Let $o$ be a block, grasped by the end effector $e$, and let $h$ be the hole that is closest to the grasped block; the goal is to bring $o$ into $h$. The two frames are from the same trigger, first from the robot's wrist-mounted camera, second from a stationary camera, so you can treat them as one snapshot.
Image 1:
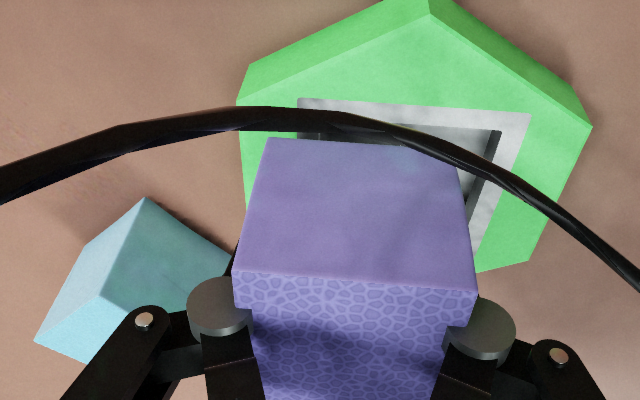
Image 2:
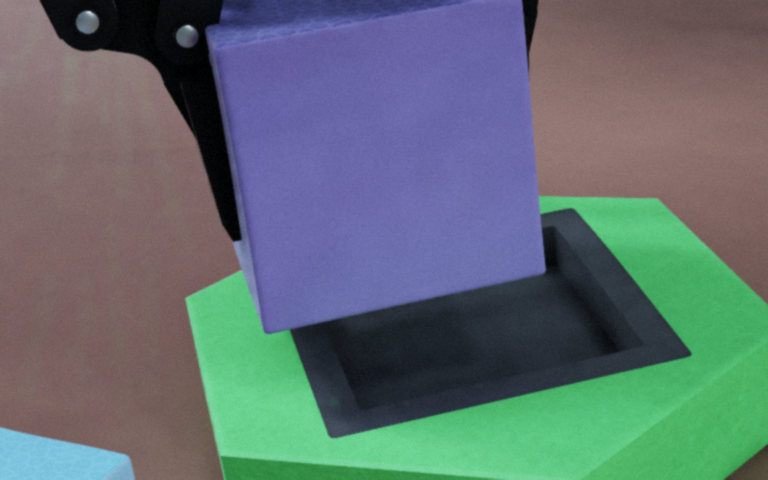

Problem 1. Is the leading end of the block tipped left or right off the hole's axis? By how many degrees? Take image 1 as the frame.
0.5° left

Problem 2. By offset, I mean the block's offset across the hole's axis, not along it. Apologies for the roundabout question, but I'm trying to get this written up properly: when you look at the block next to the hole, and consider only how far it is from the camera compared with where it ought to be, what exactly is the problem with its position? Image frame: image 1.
It's too close to the camera

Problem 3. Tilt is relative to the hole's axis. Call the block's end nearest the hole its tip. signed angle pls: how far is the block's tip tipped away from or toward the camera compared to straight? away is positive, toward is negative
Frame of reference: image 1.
+3.9°

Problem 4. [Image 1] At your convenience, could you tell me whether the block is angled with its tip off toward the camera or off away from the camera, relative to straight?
Away

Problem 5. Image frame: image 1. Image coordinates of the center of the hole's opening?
(398, 190)

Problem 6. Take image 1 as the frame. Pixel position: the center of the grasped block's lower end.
(352, 211)

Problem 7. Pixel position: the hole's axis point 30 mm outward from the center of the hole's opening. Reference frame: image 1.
(400, 248)

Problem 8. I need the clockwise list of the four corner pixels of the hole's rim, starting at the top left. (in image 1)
(319, 117), (502, 130), (462, 250), (314, 238)

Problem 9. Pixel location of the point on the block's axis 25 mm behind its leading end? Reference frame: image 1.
(349, 261)

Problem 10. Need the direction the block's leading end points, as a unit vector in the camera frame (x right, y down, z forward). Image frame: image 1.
[0.08, -0.63, 0.77]

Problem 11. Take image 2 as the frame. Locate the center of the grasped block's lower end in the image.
(379, 253)

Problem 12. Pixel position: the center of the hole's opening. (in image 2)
(466, 308)

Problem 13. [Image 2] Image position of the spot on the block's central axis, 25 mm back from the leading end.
(364, 147)

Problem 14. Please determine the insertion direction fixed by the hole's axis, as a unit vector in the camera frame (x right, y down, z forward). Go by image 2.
[0.12, 0.89, 0.44]

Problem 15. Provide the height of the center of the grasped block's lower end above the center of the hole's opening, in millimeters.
17

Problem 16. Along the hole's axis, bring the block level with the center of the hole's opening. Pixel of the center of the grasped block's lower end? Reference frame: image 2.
(388, 318)

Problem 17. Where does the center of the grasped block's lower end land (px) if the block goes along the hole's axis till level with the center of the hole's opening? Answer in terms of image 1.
(353, 180)
